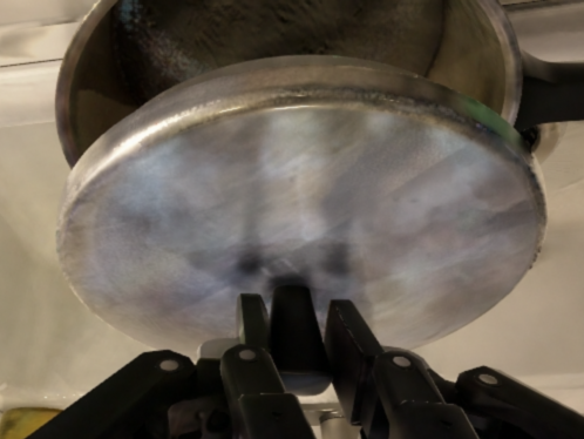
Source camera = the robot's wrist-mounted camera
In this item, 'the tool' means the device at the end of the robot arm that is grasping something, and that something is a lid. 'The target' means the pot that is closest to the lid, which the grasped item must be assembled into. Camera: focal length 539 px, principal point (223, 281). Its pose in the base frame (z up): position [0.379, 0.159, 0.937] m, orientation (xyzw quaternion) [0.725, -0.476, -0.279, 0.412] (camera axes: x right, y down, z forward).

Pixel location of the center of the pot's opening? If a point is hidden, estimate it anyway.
(280, 153)
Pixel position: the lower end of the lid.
(287, 227)
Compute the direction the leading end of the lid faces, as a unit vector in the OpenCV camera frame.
[0.02, -0.85, 0.53]
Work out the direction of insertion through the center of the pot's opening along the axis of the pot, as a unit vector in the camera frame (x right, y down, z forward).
[0.01, -0.86, 0.50]
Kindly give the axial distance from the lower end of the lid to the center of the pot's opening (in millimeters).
25
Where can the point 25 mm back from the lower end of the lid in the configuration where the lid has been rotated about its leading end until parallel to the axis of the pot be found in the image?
(290, 287)
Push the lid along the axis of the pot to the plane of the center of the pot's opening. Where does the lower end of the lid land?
(284, 173)
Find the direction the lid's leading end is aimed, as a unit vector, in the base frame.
[-0.02, -0.01, -1.00]
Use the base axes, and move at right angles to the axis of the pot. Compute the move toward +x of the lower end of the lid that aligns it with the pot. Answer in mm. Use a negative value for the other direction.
+9
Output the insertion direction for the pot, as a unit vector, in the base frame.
[0.00, 0.00, -1.00]
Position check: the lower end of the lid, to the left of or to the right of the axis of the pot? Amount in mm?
1 mm right
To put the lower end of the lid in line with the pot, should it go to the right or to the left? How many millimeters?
1 mm left
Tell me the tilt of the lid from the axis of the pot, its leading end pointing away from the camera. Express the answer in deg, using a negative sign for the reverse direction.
+1
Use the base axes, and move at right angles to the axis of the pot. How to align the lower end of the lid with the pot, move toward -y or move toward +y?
+y
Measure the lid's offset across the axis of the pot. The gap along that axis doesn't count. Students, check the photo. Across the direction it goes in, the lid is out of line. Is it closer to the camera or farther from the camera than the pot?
Farther
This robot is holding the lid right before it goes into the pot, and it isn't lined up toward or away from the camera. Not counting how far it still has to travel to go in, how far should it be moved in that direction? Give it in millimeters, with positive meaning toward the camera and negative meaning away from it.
+11 mm
